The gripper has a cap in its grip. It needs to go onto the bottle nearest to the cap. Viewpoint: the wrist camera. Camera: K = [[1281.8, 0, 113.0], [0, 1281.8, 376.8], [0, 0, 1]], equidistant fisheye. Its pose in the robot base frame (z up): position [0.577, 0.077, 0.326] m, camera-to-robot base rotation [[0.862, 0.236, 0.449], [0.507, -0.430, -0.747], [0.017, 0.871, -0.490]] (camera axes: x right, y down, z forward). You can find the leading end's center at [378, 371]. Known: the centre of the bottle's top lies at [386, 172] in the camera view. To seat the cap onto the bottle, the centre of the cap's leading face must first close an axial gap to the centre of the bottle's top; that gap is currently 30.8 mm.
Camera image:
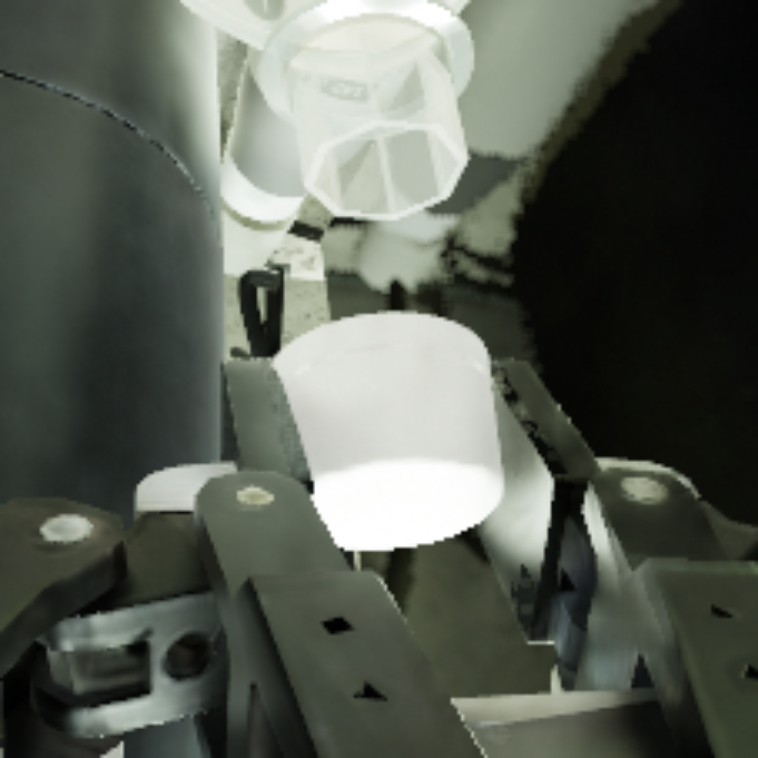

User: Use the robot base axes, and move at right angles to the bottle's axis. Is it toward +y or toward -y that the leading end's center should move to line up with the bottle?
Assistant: +y
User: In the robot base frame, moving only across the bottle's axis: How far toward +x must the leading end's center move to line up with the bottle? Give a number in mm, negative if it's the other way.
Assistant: 2.6
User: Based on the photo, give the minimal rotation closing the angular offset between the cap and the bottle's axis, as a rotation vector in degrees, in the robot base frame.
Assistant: [0, 1, 0]
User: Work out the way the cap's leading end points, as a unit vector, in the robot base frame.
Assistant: [0.02, 0.01, -1.00]
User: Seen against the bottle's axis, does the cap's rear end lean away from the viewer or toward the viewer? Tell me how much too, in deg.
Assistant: Toward, 1°
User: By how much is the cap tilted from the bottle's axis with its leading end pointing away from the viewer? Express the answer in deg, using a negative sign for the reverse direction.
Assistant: 1
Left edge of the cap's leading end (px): [269, 385]
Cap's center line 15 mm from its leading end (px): [389, 474]
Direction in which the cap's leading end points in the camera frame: [0.01, -0.87, 0.50]
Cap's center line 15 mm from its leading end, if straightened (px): [391, 475]
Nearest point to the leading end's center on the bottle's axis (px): [417, 360]
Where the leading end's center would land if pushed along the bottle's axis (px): [351, 184]
